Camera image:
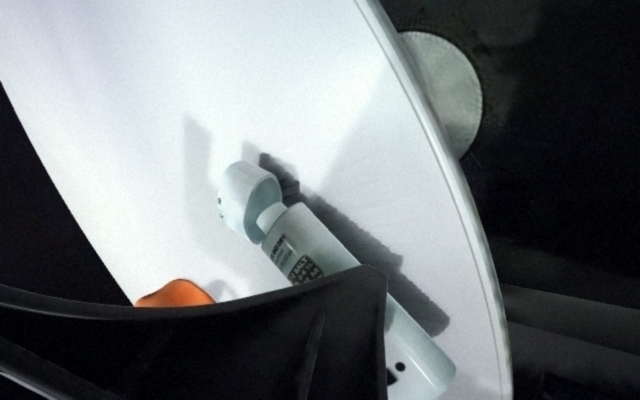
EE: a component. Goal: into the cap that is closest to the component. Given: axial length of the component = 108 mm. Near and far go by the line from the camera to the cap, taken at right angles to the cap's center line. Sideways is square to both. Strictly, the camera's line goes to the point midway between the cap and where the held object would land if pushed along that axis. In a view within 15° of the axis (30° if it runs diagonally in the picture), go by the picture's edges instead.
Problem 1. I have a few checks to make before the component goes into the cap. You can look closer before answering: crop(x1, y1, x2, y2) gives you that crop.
crop(200, 120, 390, 310)
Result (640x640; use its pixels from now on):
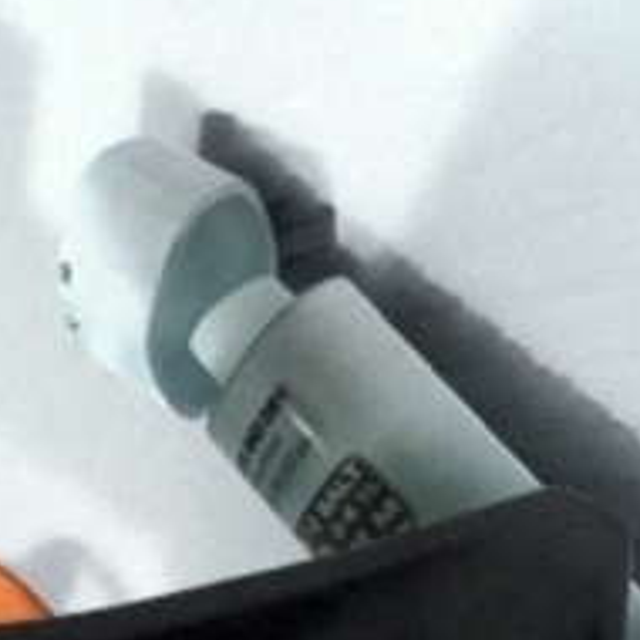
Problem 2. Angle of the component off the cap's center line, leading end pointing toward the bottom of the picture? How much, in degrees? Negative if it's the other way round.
-16.8
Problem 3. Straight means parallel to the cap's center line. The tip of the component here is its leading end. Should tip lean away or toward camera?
away
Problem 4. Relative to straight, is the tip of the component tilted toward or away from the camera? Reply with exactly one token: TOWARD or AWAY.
TOWARD
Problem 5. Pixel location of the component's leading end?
x=235, y=315
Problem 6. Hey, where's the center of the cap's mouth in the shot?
x=216, y=306
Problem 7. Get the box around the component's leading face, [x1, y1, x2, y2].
[189, 275, 278, 354]
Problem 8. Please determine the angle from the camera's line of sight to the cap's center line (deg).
55.7°
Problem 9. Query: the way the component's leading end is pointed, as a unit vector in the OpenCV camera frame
[-0.67, -0.68, 0.30]
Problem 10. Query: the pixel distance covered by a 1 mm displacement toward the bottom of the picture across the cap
6.1
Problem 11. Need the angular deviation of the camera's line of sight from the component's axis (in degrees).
67.6°
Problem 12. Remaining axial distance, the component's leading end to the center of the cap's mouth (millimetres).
4.1 mm
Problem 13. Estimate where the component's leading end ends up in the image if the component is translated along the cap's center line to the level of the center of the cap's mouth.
x=217, y=304
